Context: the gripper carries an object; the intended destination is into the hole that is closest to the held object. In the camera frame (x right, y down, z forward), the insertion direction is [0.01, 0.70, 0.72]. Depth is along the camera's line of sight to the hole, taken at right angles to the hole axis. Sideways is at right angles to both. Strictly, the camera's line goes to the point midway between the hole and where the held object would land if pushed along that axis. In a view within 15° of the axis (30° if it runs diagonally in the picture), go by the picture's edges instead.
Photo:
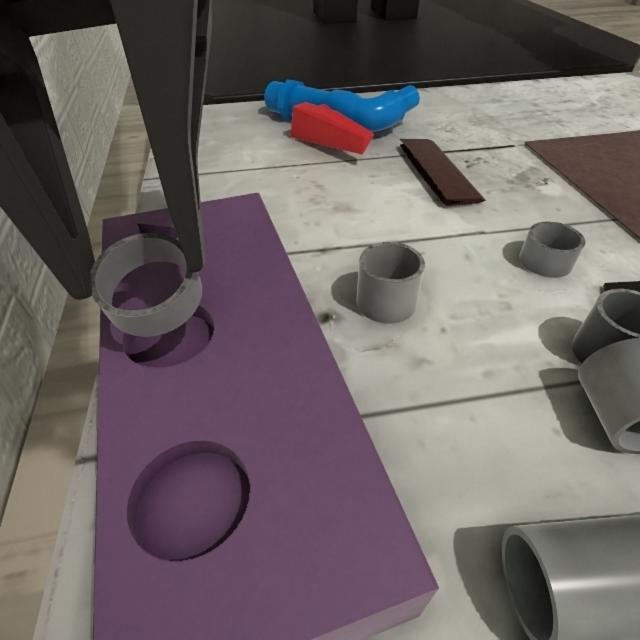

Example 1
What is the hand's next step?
Swing the object's back end 5.7° right and 13.4° to the far side, pivoting on its bottom. Then guide it straight in.
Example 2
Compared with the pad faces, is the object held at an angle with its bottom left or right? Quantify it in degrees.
left, 0.4°
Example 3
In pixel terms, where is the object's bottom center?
(154, 294)
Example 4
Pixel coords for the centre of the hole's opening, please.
(168, 332)
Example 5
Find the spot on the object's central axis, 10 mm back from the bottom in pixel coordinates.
(142, 274)
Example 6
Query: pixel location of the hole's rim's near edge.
(180, 363)
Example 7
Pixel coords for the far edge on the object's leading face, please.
(140, 260)
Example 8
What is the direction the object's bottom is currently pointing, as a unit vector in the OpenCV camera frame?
[-0.01, 0.50, 0.87]
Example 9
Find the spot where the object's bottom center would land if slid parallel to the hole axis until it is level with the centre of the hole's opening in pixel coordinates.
(168, 332)
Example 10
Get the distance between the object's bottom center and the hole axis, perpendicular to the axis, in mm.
0.1 mm
